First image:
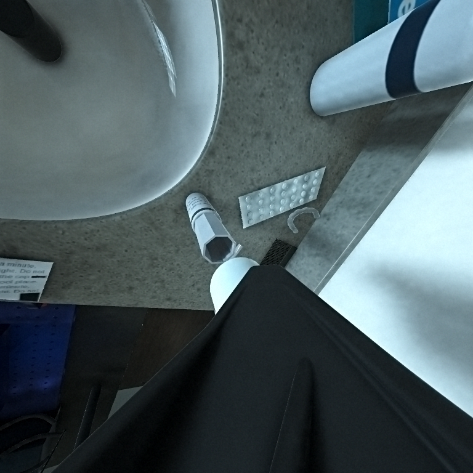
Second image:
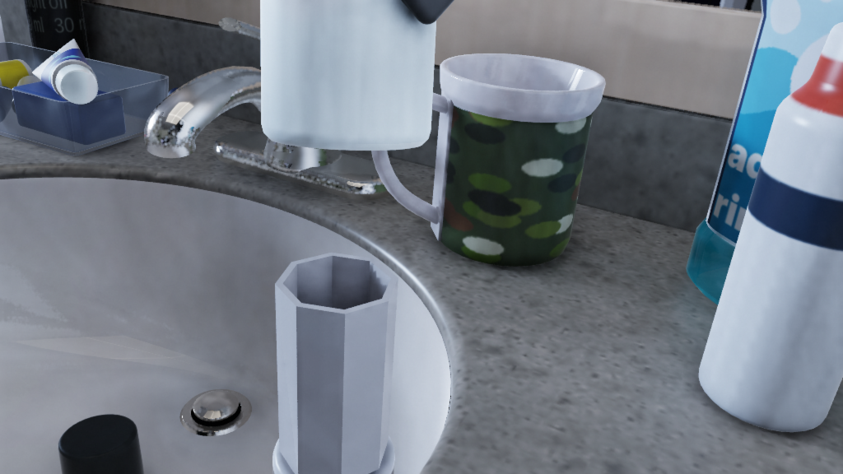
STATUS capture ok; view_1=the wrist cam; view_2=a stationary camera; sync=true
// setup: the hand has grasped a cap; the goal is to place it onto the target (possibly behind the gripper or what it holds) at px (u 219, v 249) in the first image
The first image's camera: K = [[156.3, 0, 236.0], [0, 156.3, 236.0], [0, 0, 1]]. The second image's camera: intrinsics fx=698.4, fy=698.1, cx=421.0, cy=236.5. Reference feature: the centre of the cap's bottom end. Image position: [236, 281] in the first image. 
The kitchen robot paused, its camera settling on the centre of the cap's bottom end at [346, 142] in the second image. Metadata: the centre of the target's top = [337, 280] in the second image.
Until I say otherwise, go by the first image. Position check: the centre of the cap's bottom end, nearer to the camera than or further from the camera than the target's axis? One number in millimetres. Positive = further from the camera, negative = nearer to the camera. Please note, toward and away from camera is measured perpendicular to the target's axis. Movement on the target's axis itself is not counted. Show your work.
The first image: leading end at [236, 281], target at [219, 249]
The second image: leading end at [346, 142], target at [337, 280]
Let g be the gap along the axis, d the offset away from the first image's camera, and s the offset to the right in the first image
s ≈ 0.5 mm
In the first image it looks 19.5 mm out along the axis: 0.58 g + 0.82 d = 19.5
In the second image it looks 24.9 mm out along the axis: 0.87 g - 0.48 d + 0.12 s = 24.9
Solving: g = 30.0 mm, d = 2.6 mm
=> 2.6

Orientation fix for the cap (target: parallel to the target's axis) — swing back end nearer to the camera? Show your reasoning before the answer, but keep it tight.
If it were straight, the cap would be seen about 48° from end-on
It's seen about 36° from end-on
Its back end leans 48 - 36 = 12° nearer to the camera, so its leading end points further from the camera
=> No
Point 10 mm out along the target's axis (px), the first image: [223, 257]
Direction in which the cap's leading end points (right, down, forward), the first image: [-0.32, -0.25, 0.92]
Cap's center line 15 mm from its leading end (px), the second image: [348, 56]
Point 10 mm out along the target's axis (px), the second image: [338, 236]
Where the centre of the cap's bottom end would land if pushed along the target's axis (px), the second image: [343, 287]
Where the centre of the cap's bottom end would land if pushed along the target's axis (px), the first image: [222, 252]

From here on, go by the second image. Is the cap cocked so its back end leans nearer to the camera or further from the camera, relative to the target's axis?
Further

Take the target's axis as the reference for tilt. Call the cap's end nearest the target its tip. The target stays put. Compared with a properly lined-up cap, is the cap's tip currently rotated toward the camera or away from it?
The tip is rotated 13° toward the camera.

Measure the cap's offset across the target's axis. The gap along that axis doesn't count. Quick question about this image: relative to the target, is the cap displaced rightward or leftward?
It's displaced rightward.

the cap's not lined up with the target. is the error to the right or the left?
to the right
